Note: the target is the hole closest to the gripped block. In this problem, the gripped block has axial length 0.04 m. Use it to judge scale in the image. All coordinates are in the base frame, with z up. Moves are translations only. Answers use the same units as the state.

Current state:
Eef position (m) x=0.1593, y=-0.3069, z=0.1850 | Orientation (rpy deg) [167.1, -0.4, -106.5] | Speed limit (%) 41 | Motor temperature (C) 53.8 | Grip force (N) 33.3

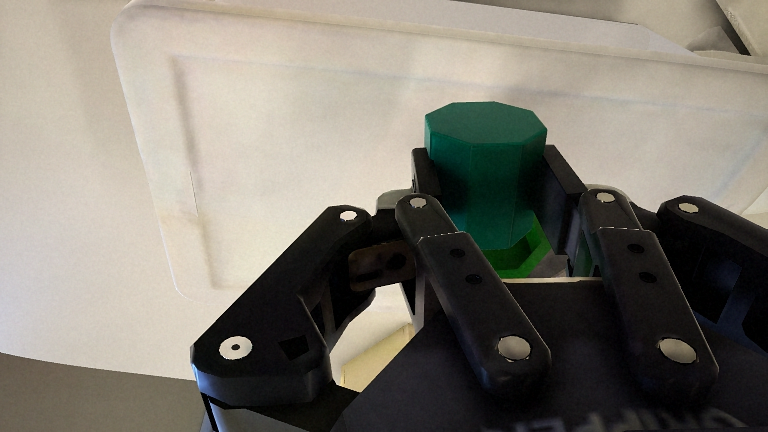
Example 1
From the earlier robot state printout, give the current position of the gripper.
x=0.1593, y=-0.3069, z=0.1850
